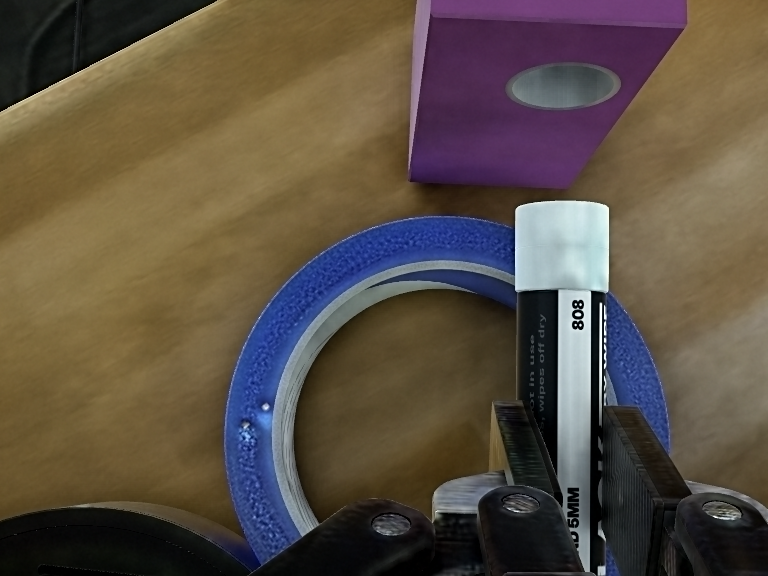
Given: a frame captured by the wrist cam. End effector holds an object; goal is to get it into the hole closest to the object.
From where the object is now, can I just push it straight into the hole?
No. Swing the object's back end 7° toward the camera, pivoting on its leading end. Shift the object 2.3 mm toward the camera. Then push it straight in.

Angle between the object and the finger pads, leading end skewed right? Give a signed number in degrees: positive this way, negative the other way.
0
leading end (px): [561, 208]
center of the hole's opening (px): [562, 87]
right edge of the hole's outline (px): [613, 85]
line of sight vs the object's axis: 81°
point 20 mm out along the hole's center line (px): [562, 182]
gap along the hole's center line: 24.5 mm
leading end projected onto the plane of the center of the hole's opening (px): [561, 92]
